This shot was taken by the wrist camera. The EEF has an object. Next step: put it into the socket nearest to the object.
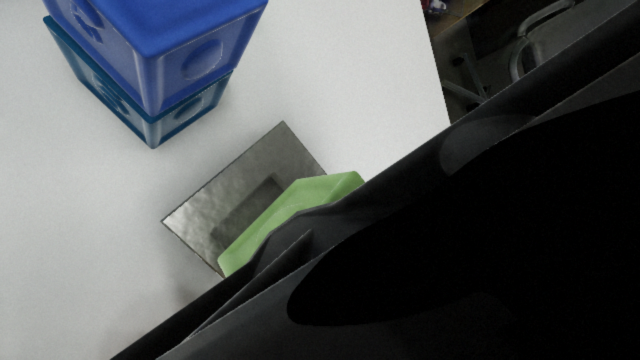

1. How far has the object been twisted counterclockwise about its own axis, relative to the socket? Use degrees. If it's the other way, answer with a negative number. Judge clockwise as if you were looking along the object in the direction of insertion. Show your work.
Across its leading end, its midline runs from (256, 296) to (328, 213)
Matched to the socket, that would run from (256, 295) to (329, 213)
So it's rolled about 1° counterclockwise
=> 1

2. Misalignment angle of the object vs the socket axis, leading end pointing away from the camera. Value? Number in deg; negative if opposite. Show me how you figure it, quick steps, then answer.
Leading end at (295, 251)
10 mm back along its center line: (303, 255)
If it were straight, that would be at (304, 253)
The difference has a component of 0.9 px closer to the camera
At about 1.82 px/mm, that's 0.9 / 1.82 = 0.5 mm
Its tail end leans asin(0.5 / 10) = 3° that way, so its leading end points farther from the camera
=> 3

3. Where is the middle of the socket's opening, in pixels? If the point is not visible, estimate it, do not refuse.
(273, 230)

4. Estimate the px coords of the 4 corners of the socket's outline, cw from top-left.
(207, 233), (274, 170), (324, 227), (272, 294)

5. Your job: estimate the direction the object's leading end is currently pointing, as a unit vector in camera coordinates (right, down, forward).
[-0.46, 0.05, 0.88]

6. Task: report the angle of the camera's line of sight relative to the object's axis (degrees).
25

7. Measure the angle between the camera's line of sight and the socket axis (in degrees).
22

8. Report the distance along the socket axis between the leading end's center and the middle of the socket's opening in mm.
37.4 mm

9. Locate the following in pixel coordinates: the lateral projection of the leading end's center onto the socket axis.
(299, 231)

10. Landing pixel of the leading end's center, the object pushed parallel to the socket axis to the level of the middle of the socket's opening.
(269, 246)
